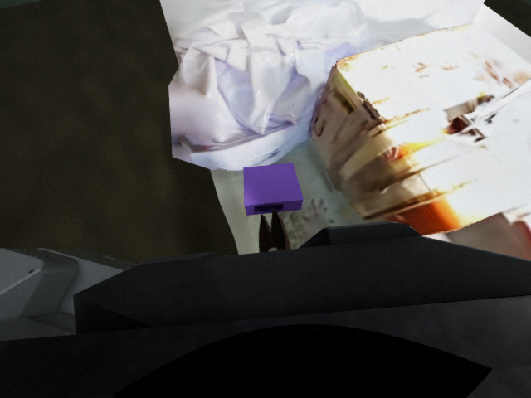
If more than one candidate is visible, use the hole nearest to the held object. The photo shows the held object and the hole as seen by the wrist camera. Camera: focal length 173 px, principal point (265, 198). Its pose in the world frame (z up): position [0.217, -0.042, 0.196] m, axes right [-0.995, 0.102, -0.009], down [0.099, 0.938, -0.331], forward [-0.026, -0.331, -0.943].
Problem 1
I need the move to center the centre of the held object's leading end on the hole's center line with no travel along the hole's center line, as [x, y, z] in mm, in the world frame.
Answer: [-0.1, -0.1, 0.4]

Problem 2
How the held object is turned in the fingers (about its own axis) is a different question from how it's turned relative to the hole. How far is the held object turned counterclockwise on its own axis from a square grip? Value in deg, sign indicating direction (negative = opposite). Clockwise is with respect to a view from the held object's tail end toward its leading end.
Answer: 27

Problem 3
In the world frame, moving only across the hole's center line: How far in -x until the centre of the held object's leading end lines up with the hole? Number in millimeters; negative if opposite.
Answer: 0.1

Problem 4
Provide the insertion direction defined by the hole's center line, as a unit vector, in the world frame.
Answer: [0.00, -0.95, -0.32]

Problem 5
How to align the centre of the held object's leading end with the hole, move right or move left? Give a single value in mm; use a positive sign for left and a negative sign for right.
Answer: -0.1

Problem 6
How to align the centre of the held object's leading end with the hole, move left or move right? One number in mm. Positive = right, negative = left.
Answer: 0.1

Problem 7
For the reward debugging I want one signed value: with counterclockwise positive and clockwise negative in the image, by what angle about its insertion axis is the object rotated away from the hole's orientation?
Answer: 30°
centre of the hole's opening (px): (268, 208)
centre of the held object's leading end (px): (269, 212)
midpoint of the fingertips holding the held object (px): (275, 270)
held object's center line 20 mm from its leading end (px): (272, 234)
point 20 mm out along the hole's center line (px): (271, 230)
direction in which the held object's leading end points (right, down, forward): [-0.10, -0.78, 0.62]

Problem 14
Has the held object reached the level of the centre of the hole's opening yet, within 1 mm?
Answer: no
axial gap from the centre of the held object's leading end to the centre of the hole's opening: 3.7 mm
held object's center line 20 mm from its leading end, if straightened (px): (271, 234)
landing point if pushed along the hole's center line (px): (268, 208)
